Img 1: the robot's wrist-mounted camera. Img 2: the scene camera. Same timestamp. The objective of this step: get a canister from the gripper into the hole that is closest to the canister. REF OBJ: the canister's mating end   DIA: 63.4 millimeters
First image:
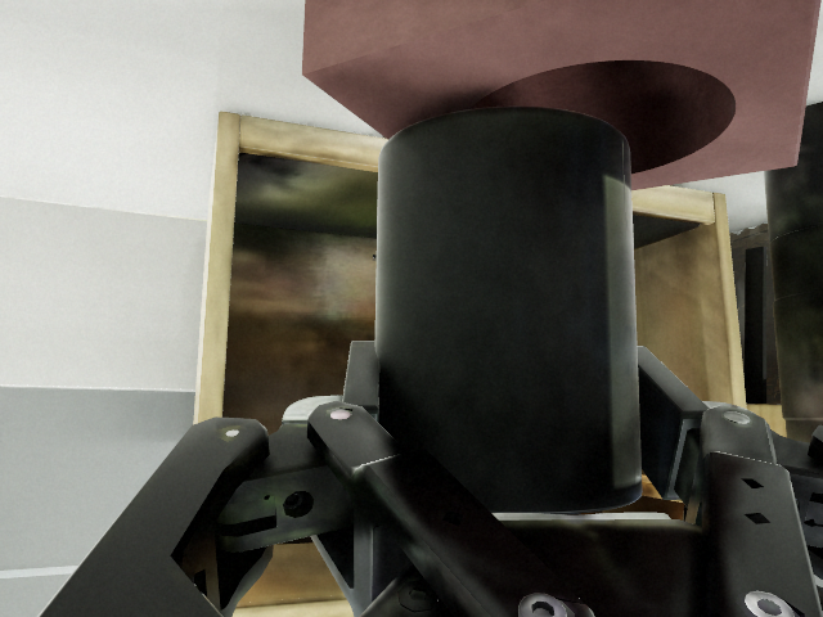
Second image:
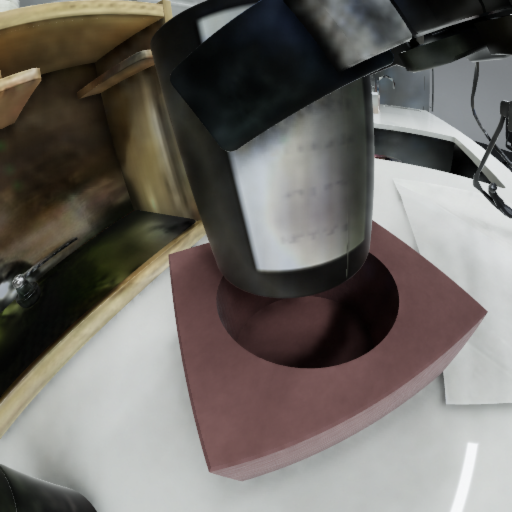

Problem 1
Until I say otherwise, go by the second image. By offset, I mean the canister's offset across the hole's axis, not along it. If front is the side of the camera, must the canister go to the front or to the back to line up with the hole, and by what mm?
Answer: To the front, 20.9 mm.
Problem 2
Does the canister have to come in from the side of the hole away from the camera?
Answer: Yes
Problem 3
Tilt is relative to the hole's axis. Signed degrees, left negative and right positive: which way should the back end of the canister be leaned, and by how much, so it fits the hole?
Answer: +4.1°
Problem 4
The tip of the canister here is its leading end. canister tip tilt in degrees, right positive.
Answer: 4.1
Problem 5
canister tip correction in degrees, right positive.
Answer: -4.1
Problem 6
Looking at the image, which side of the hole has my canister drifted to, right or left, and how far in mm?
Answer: Left, 6.0 mm
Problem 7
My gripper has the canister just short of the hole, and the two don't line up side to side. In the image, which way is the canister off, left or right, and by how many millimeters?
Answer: Left, 6.0 mm
